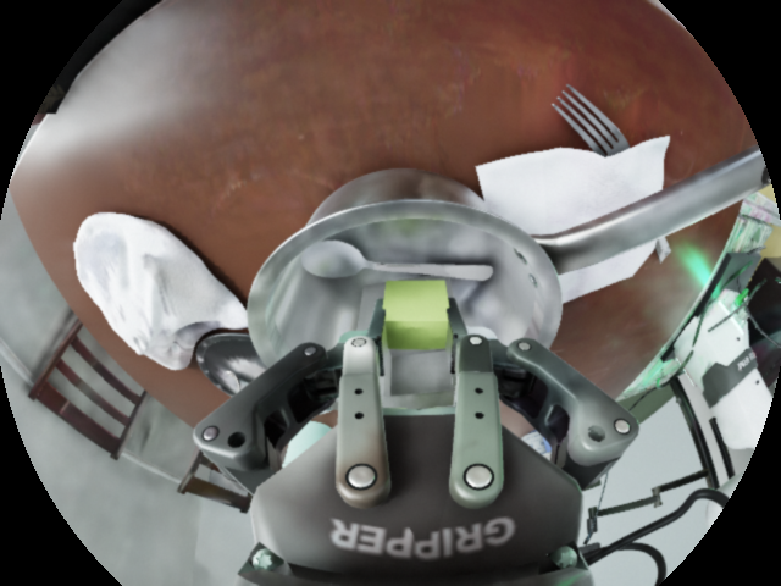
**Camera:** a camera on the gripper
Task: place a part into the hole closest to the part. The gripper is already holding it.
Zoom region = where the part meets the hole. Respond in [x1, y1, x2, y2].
[320, 260, 510, 450]
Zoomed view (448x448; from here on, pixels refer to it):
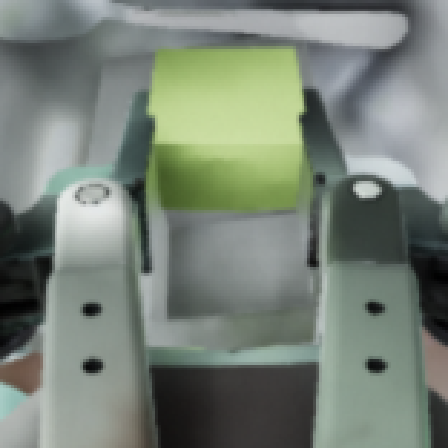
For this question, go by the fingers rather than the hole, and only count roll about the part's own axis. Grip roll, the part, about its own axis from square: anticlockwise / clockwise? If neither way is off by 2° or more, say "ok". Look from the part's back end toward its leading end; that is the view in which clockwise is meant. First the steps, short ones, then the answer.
Across its leading end, its midline runs from (167, 170) to (284, 169)
Square in the fingers, that would run from (167, 170) to (284, 169)
So it's rolled about 0°
Answer: ok
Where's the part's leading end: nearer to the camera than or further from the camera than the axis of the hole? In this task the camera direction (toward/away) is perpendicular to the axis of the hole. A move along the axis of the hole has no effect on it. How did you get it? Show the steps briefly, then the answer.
Leading end at (226, 170), hole at (229, 246)
Gap along the axis ≈ 4.6 mm
Pushed straight in, it lands at (229, 182)
Its miss has a component of 62.4 px further from the camera
Scale that way ≈ 3.45 px/mm
Offset = 62.4 / 3.45 = 18.1 mm
Answer: further
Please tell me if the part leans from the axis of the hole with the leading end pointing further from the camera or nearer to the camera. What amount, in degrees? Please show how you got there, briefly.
If it were straight, the part would be seen about 41° from end-on
It's seen about 44° from end-on
Its back end leans 44 - 41 = 3° further from the camera, so its leading end points nearer to the camera
Answer: nearer, 3°
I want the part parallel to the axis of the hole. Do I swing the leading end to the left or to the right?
right
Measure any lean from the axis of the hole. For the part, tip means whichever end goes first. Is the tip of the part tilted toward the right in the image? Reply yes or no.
no
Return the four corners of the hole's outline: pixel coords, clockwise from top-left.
(156, 195), (298, 177), (314, 305), (150, 321)
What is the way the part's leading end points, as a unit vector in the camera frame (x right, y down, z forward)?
[0.05, 0.80, 0.60]
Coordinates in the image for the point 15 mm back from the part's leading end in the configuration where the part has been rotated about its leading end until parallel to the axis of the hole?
(215, 126)
